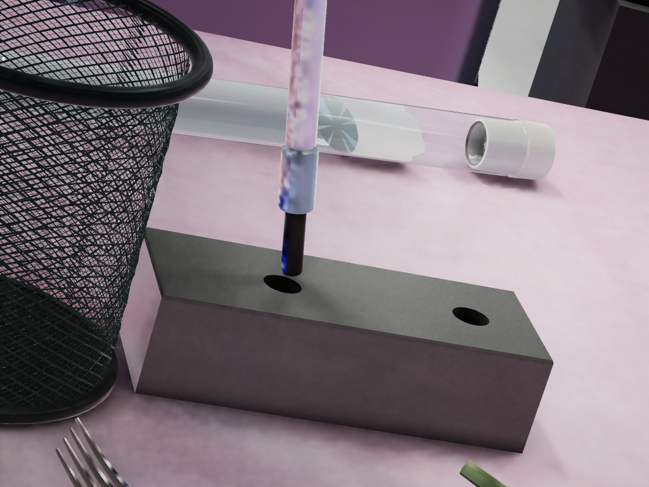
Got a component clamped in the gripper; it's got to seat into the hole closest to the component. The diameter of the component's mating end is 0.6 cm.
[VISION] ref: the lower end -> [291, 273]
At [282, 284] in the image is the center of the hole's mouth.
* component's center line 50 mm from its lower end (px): [303, 101]
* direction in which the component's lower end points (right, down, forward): [-0.07, 0.93, 0.37]
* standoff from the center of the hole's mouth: 2 mm
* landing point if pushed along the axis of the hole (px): [289, 279]
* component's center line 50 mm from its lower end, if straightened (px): [340, 108]
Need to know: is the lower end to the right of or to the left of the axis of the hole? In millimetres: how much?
right, 1 mm
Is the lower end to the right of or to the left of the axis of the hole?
right
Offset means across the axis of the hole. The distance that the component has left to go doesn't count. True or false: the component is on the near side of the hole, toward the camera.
False
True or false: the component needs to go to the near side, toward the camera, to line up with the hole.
True
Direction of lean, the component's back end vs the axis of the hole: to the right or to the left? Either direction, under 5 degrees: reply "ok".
left
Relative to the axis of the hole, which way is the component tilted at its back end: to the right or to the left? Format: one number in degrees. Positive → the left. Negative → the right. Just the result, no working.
+12
